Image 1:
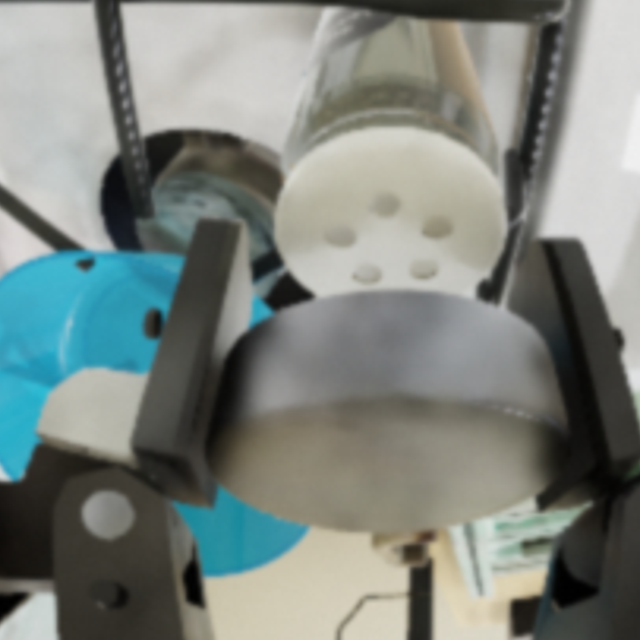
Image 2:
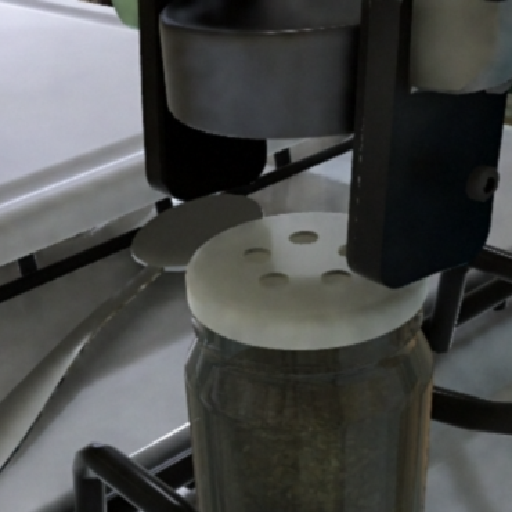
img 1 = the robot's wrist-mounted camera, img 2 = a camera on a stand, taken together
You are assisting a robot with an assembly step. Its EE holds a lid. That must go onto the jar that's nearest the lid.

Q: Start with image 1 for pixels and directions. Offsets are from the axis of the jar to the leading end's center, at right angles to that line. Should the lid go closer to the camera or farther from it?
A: Closer
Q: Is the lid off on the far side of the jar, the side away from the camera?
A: Yes
